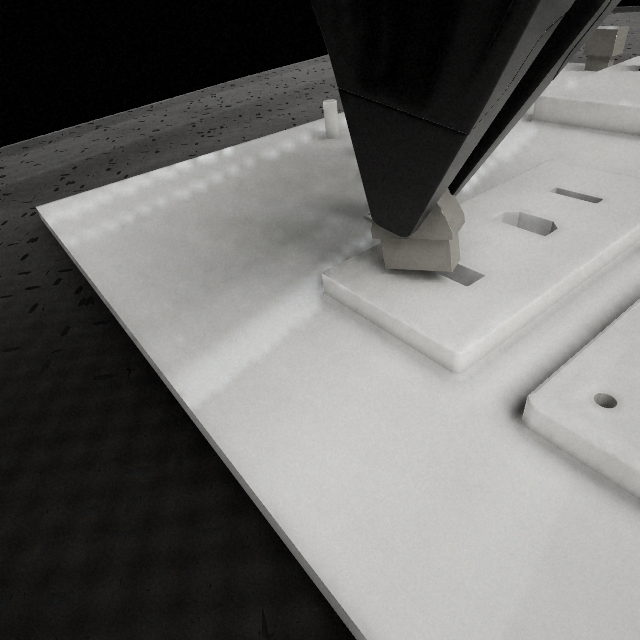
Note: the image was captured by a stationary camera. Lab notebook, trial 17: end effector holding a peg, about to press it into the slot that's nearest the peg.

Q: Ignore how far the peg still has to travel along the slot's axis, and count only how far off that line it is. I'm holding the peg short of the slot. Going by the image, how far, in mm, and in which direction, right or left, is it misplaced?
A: 7 mm, left

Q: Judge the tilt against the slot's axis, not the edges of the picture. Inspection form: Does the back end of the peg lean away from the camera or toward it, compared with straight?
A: The back end leans 3° away from the camera.

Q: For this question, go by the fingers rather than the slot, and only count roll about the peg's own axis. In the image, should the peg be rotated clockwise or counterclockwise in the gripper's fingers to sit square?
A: clockwise

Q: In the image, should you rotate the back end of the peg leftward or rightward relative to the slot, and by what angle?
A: Rightward, 8°

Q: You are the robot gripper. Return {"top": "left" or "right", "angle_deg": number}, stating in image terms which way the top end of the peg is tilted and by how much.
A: {"top": "left", "angle_deg": 8}

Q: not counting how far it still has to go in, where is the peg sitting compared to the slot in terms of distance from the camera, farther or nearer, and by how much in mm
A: nearer, 5 mm

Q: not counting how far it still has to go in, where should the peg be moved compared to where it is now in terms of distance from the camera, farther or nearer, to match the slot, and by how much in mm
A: farther, 5 mm

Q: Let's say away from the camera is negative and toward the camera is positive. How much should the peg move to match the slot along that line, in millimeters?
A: -5 mm

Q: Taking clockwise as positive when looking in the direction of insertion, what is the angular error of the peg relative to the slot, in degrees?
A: -22°

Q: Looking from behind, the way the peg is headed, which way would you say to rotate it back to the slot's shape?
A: Clockwise.
